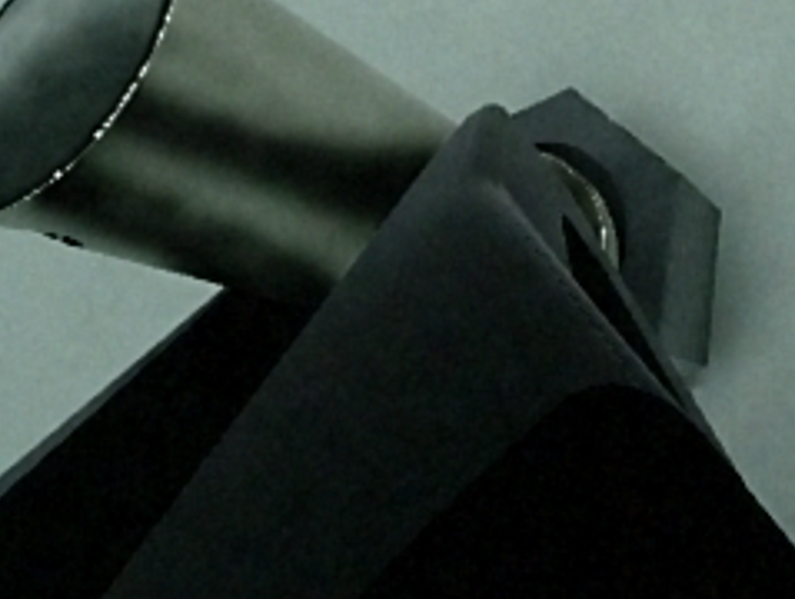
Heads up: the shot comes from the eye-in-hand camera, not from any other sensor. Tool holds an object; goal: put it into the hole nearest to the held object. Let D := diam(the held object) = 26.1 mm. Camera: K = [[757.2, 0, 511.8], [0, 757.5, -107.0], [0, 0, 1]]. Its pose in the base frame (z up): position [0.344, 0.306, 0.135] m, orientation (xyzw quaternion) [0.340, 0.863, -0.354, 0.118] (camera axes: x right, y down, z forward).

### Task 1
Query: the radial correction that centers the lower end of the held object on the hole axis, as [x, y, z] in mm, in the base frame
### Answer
[0.4, -10.3, 0.0]

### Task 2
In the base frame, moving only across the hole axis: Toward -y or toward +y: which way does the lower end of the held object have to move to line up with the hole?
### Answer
-y

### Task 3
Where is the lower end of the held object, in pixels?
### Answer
(517, 265)

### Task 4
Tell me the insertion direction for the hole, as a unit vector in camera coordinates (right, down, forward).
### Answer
[0.44, 0.53, 0.72]

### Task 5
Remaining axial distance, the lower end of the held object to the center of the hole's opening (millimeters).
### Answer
20.6 mm

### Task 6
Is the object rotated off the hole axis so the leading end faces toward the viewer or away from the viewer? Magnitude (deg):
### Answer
1° toward

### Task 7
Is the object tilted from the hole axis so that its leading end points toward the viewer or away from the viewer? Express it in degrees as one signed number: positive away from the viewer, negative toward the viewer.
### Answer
-1

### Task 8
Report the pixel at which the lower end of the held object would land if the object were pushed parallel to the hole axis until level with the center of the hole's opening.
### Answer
(582, 291)

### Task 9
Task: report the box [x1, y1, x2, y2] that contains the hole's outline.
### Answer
[463, 142, 626, 335]

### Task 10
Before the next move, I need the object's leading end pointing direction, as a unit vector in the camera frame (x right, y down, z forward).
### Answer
[0.45, 0.55, 0.70]

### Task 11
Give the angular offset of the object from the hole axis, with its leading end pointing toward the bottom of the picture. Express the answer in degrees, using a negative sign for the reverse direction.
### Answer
1

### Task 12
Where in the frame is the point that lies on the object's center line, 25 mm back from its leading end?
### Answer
(402, 212)

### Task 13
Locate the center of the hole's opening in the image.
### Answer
(541, 232)

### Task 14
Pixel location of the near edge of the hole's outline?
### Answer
(621, 267)

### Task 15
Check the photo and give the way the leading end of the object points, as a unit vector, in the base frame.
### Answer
[0.01, 0.03, -1.00]

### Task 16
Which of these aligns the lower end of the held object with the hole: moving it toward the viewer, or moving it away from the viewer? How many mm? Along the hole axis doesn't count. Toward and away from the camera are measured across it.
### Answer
9.1 mm away

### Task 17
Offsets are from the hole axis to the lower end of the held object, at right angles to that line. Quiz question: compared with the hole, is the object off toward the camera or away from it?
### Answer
Toward it

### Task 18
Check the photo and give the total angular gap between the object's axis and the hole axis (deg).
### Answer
2
